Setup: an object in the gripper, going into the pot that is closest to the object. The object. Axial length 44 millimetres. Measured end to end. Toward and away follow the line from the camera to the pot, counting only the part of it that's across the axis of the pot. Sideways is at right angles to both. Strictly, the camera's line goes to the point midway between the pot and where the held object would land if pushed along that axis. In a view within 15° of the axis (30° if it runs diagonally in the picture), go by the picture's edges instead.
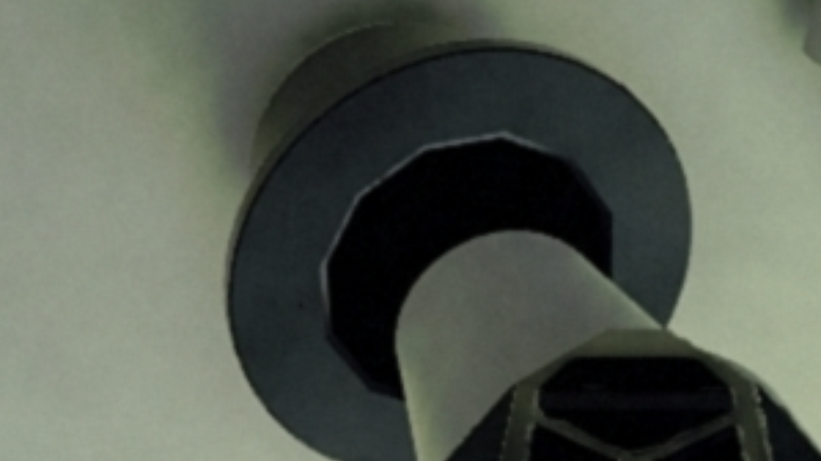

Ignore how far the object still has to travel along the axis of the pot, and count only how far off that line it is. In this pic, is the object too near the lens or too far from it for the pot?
Too near

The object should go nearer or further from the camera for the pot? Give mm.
Further, 5.2 mm.

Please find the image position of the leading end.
[500, 325]

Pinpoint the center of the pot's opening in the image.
[470, 275]

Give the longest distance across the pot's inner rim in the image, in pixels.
295 px

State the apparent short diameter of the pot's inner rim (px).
244 px

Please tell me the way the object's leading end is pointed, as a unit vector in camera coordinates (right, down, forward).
[-0.30, -0.44, 0.84]

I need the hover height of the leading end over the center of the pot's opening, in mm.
17.4 mm

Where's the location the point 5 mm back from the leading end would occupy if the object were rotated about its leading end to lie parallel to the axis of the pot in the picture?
[517, 352]

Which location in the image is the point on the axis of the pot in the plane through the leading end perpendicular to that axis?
[526, 361]

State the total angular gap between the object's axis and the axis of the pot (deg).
2 degrees
